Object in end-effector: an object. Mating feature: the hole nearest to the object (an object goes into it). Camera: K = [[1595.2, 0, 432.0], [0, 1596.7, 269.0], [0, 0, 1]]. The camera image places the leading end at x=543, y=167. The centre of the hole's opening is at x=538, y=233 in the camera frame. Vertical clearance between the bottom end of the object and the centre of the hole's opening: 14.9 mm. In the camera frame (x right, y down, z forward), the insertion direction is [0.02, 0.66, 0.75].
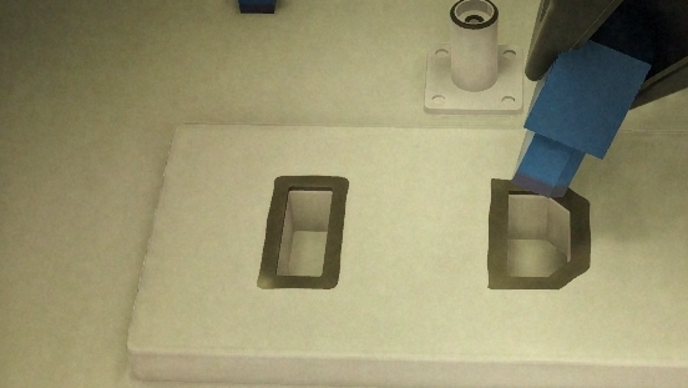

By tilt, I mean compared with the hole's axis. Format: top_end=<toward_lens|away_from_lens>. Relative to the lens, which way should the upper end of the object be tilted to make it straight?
top_end=toward_lens
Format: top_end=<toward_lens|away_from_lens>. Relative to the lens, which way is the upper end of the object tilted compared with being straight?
top_end=away_from_lens
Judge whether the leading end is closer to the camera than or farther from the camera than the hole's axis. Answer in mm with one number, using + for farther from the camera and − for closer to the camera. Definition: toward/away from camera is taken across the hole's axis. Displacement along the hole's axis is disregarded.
-0.1
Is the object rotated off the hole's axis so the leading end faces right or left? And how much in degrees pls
Left, 20.6°
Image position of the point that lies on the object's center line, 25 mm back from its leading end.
x=610, y=28
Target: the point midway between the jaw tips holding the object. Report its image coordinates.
x=580, y=55
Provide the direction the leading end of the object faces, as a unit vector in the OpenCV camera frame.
[-0.35, 0.76, 0.55]
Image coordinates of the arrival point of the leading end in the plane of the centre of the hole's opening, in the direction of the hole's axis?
x=540, y=233
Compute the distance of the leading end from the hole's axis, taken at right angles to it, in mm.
0.3 mm
